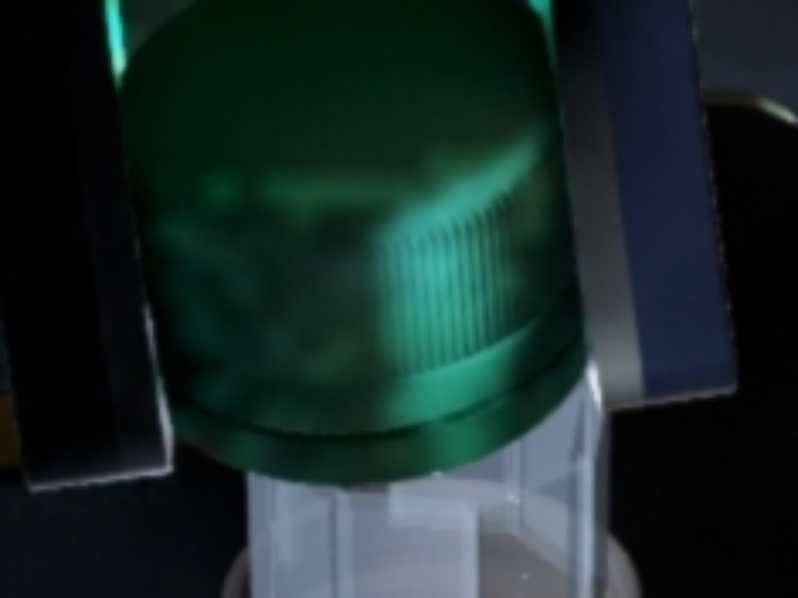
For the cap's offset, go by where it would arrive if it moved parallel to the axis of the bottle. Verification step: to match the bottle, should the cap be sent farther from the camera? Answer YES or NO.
YES

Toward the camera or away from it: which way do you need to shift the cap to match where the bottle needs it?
Away

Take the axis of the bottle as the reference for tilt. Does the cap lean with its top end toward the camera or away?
toward

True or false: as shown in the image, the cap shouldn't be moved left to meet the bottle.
True

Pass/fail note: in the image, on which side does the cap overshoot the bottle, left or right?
Left

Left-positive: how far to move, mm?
-3 mm

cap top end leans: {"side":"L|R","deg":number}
{"side":"L","deg":5}

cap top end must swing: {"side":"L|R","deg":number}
{"side":"R","deg":5}

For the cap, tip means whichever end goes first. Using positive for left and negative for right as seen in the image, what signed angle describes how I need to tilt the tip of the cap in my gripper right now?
5°
